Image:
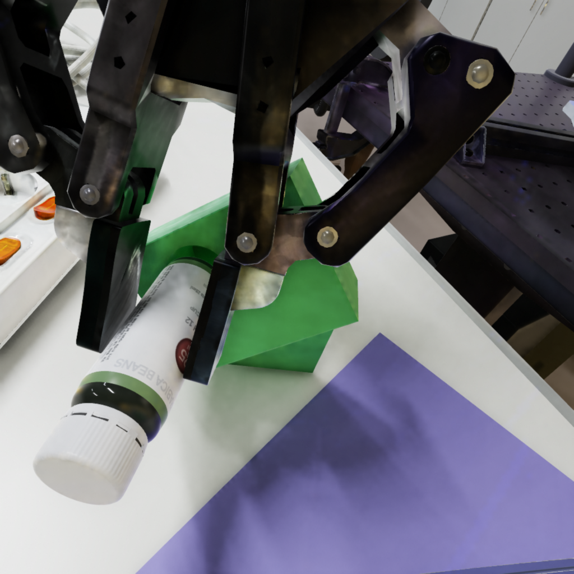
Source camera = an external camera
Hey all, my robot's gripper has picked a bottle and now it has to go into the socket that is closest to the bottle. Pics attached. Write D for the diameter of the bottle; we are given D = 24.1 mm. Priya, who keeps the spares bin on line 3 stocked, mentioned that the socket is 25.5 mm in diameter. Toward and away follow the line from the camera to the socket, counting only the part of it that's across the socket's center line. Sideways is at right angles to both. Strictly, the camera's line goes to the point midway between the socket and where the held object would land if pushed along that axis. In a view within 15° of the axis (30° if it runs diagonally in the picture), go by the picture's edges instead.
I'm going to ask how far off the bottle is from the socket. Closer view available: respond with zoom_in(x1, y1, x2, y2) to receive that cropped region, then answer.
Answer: zoom_in(0, 160, 310, 470)
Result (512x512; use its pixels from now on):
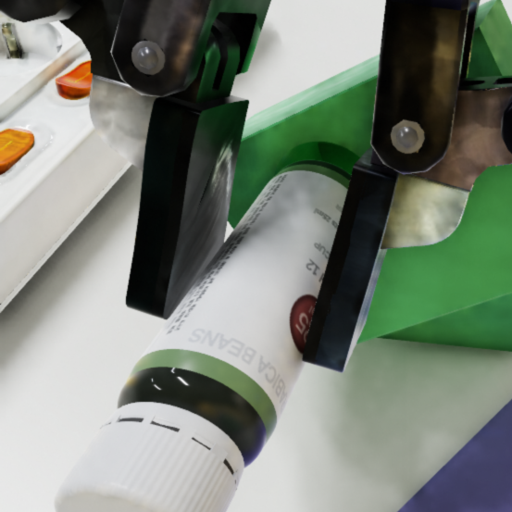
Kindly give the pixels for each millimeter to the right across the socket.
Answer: 4.4
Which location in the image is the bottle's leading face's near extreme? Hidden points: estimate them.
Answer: (349, 168)
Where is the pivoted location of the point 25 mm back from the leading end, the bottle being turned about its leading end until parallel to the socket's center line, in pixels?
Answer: (280, 254)
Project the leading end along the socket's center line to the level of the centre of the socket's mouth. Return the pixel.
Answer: (326, 195)
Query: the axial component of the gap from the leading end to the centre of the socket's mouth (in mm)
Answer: 2
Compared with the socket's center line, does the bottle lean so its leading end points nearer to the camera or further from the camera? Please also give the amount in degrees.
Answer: 8° nearer
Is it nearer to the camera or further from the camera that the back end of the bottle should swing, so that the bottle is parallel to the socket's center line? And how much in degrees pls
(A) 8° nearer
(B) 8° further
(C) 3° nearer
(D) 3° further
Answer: A
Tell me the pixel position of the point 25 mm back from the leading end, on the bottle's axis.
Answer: (281, 270)
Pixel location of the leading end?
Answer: (324, 198)
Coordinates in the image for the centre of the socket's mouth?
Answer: (327, 193)
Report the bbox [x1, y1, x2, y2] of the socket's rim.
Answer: [273, 141, 381, 241]
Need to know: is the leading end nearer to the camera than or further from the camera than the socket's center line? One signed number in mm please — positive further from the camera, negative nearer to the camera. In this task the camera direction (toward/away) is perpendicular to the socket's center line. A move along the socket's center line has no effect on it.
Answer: 1
